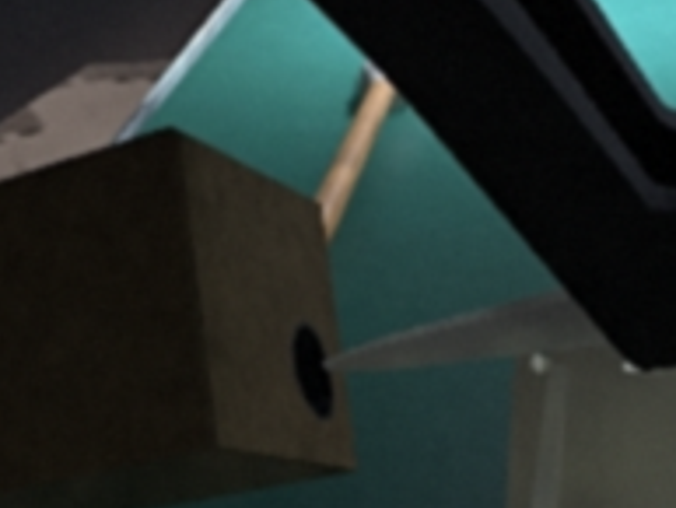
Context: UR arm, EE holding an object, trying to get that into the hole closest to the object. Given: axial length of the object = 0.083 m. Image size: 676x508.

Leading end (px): (325, 365)
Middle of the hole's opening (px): (314, 372)
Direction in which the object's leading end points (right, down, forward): [-0.88, 0.13, 0.46]
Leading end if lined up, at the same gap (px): (331, 369)
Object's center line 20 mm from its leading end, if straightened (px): (524, 321)
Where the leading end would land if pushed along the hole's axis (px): (307, 369)

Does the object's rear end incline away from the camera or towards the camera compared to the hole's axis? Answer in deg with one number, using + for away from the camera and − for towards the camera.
2
